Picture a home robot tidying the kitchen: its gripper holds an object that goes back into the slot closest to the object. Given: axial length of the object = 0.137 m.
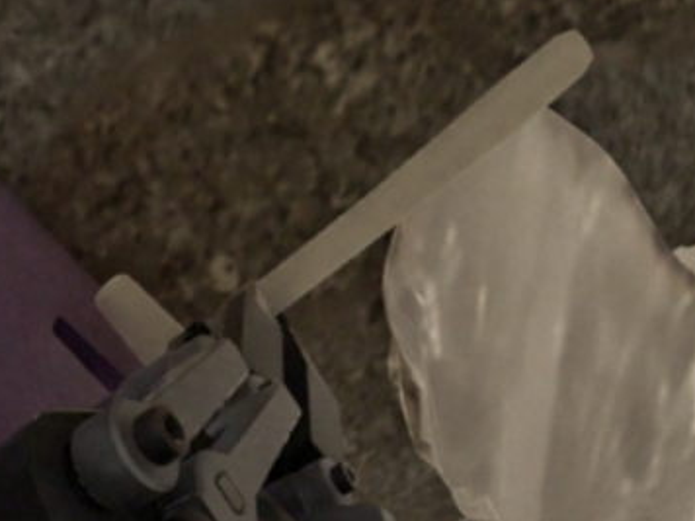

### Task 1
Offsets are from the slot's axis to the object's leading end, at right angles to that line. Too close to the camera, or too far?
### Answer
Too far.
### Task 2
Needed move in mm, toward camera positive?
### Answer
10.7 mm
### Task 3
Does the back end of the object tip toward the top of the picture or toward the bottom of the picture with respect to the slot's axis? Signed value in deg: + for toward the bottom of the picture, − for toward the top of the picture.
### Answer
+1
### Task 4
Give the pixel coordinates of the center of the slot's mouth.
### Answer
[133, 400]
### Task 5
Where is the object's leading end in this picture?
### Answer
[159, 380]
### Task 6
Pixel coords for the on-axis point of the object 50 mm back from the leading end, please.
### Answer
[319, 259]
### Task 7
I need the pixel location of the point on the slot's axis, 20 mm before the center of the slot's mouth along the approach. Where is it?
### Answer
[196, 351]
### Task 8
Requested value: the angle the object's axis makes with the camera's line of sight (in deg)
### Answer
72°
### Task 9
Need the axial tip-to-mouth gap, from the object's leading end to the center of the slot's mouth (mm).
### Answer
4.9 mm
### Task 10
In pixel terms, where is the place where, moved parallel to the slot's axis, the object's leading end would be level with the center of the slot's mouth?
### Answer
[145, 391]
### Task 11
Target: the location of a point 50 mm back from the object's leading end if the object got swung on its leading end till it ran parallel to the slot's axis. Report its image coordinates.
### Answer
[317, 256]
